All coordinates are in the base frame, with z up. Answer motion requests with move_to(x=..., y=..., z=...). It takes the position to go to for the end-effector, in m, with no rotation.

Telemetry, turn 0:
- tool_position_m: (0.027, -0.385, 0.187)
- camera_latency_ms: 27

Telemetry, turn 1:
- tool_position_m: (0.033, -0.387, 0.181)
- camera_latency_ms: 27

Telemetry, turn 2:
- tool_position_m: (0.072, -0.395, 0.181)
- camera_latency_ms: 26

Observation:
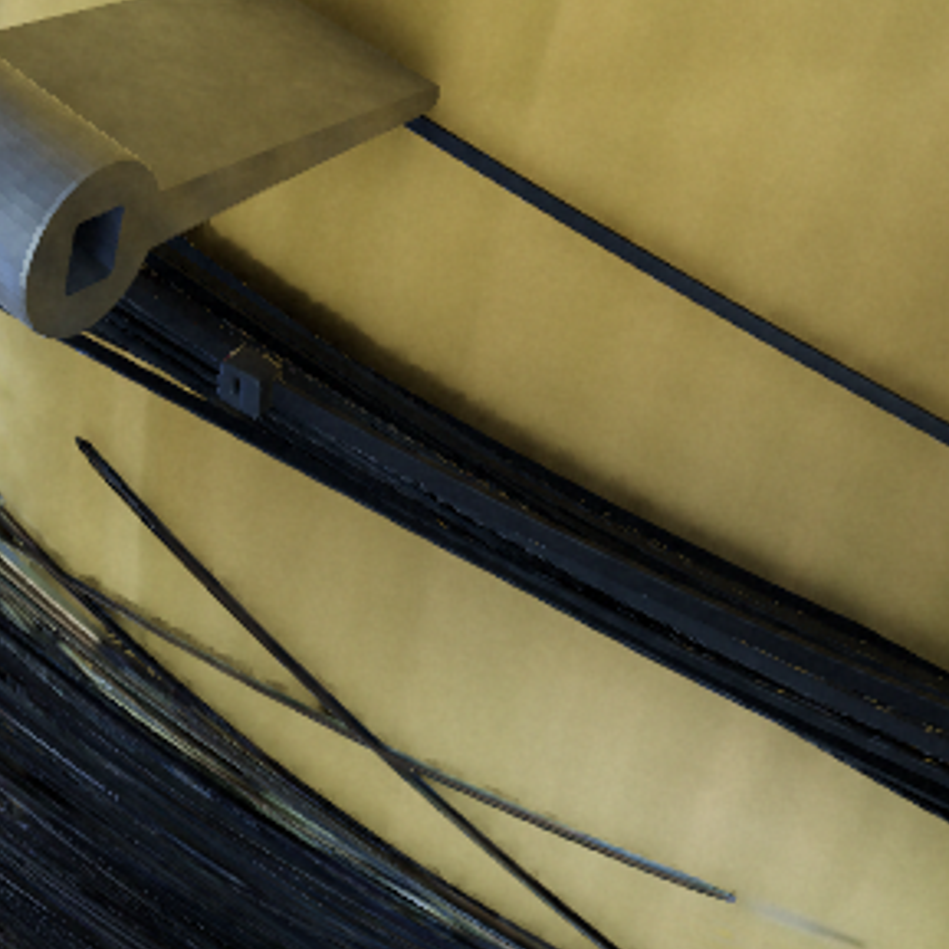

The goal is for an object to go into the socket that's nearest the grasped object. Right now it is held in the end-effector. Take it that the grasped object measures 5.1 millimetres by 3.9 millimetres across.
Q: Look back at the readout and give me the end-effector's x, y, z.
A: (0.072, -0.395, 0.181)

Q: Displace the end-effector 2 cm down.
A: move_to(x=0.072, y=-0.395, z=0.161)

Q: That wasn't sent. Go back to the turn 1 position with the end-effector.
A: move_to(x=0.033, y=-0.387, z=0.181)
